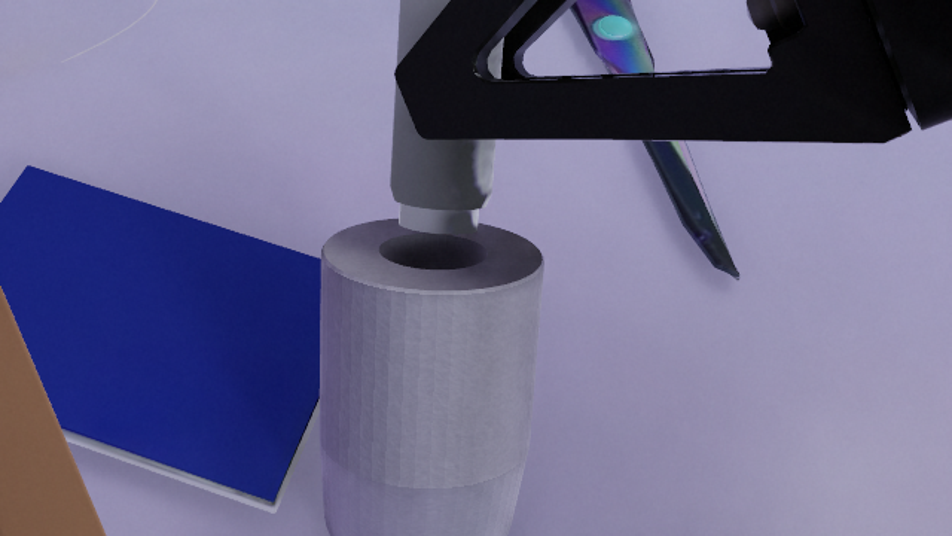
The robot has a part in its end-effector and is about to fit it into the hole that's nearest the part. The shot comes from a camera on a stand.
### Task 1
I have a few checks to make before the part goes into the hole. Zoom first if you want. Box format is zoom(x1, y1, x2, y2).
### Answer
zoom(330, 120, 530, 320)
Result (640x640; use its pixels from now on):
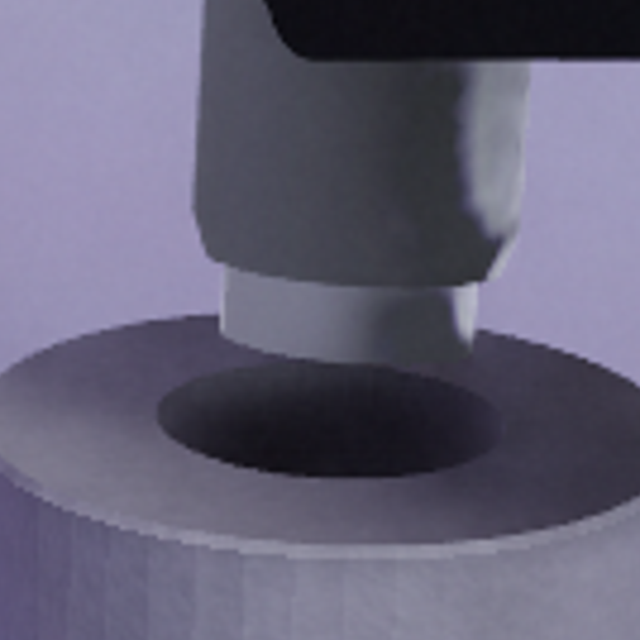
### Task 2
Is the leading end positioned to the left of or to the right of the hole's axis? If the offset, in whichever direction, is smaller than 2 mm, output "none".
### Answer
none
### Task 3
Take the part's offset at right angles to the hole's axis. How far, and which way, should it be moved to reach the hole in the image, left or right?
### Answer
0.7 mm left
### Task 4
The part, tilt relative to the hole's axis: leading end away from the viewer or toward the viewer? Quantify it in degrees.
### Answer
7° toward
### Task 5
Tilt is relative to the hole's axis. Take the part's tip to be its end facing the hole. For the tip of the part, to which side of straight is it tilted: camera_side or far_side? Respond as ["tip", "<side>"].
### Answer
["tip", "camera_side"]
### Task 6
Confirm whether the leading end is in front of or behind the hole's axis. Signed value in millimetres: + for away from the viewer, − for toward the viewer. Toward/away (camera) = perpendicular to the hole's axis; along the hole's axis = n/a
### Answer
-0.4
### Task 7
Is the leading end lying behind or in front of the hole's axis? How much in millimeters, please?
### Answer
0.4 mm in front
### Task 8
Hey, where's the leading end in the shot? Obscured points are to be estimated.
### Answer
[346, 341]
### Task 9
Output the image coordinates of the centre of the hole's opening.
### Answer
[331, 418]
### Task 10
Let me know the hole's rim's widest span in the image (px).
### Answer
351
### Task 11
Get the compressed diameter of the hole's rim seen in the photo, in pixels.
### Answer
115
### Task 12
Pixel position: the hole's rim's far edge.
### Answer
[334, 362]
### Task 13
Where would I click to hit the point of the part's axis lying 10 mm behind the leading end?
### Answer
[358, 167]
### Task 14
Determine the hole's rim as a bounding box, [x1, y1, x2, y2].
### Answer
[155, 362, 505, 479]
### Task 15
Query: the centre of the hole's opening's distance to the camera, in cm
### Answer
21.7 cm
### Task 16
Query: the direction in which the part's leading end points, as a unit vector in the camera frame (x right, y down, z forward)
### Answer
[-0.07, 0.97, 0.22]
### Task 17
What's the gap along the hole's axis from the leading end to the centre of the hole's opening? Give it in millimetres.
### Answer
4.8 mm
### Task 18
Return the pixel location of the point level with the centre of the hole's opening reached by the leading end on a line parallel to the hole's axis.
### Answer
[342, 421]
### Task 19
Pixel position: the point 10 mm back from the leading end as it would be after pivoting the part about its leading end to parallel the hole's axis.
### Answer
[354, 172]
